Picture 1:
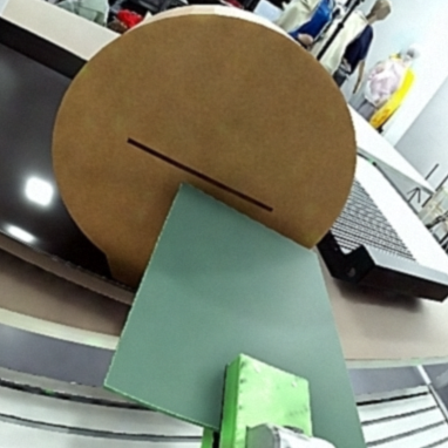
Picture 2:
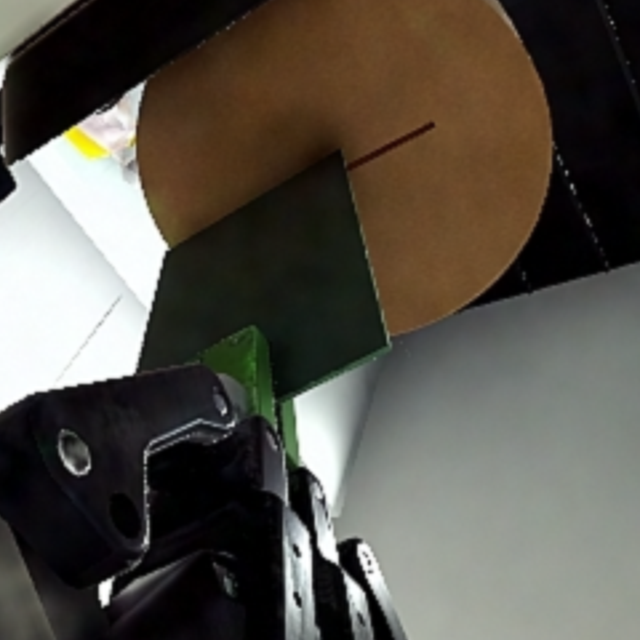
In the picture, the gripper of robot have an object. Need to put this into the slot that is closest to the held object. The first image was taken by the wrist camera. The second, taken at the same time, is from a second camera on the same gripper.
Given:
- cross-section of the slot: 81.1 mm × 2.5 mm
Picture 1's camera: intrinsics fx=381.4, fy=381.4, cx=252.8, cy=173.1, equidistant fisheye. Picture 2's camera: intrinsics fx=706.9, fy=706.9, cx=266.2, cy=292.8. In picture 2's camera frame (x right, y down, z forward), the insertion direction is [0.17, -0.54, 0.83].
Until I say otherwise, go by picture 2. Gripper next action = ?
Swing the object's rear end 9.1 degrees left and 3.2 degrees away from the camera, pivoting on its leading end. Shift the object 26.7 mm right and 19.1 mm toward the camera. Then guide it straight in.
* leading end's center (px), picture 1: (252,220)
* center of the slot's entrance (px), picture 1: (203,177)
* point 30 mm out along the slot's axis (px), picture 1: (201,213)
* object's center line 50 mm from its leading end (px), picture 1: (252,280)
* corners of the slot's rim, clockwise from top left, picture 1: (128,137), (273,208), (271,212), (126,141)
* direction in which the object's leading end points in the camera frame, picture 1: [-0.01, -0.36, 0.93]
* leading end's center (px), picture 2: (249,203)
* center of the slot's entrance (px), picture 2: (333,175)
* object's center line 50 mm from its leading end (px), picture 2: (246,270)
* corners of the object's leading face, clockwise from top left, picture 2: (164,251), (340,147), (342,151), (167,254)
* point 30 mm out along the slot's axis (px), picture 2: (325,211)
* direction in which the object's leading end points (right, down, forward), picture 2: [0.00, -0.54, 0.84]
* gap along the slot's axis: 5.9 mm
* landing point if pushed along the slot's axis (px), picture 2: (252,196)
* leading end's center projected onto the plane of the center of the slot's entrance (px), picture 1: (251,213)
